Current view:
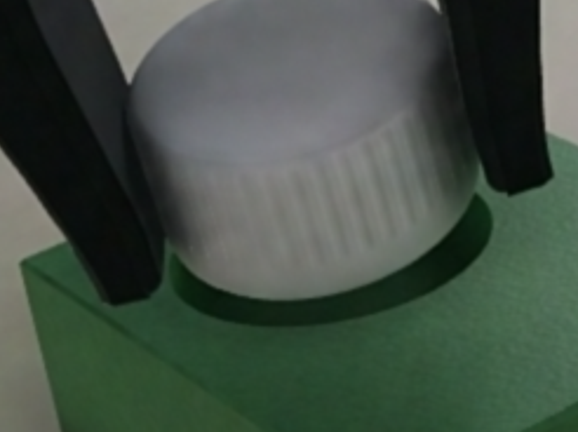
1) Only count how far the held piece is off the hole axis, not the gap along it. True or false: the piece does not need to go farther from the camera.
False
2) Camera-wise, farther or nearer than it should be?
Nearer
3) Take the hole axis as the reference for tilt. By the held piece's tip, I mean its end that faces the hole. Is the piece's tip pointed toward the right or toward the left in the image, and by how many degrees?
Toward the right, 5.1°
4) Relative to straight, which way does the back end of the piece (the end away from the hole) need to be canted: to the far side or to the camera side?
Far side
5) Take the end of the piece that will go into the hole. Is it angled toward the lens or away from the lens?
Away from the lens
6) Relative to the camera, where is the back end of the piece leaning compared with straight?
Toward the camera
